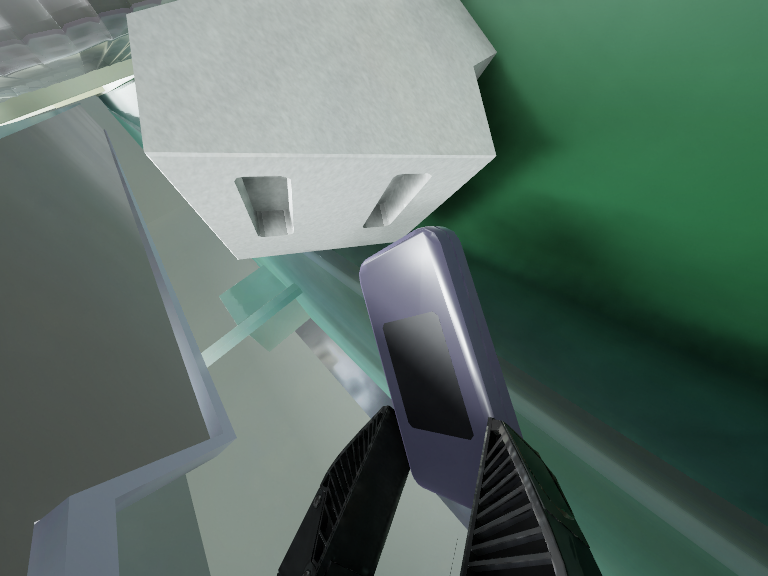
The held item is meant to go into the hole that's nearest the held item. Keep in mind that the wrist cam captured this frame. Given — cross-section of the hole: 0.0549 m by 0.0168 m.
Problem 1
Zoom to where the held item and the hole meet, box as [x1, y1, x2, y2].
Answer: [190, 100, 660, 570]
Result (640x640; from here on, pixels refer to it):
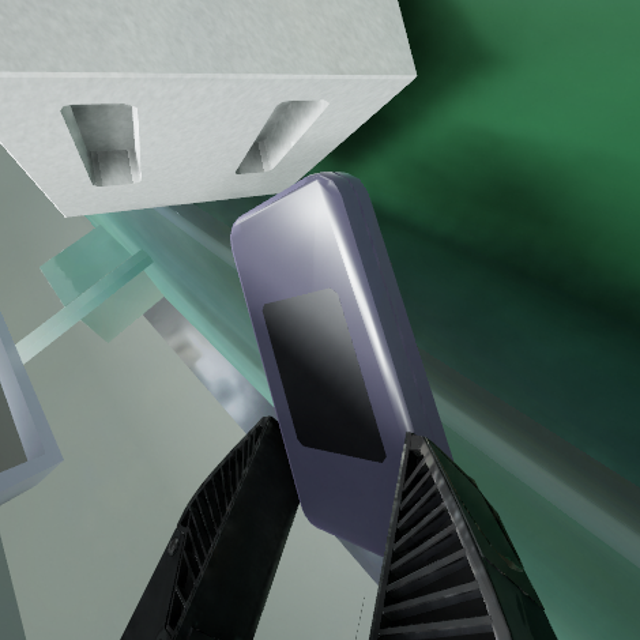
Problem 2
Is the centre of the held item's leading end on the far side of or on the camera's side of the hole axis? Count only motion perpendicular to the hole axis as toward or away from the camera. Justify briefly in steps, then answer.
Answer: Leading end at (283, 196), hole at (274, 144)
Gap along the axis ≈ 20.0 mm
Pushed straight in, it lands at (271, 140)
Its miss has a component of 4.4 px towards the camera
Scale that way ≈ 1.14 px/mm
Offset = 4.4 / 1.14 = 3.9 mm
Final answer: camera's side
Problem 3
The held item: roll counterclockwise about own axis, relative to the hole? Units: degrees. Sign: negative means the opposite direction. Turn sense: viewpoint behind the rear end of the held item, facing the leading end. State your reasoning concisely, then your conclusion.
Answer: Across its leading end, its midline runs from (245, 219) to (334, 167)
Matched to the hole, that would run from (263, 216) to (312, 169)
So it's rolled about 21° clockwise
Final answer: -21
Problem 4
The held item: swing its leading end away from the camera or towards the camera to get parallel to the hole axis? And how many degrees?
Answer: 1 degree towards
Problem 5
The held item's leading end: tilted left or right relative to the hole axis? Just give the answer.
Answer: left
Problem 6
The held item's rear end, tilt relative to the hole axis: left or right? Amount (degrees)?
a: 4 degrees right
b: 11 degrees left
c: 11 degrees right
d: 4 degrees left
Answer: a
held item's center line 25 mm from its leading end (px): (304, 268)
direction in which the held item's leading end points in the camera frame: [-0.27, -0.96, 0.11]
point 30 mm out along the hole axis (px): (291, 227)
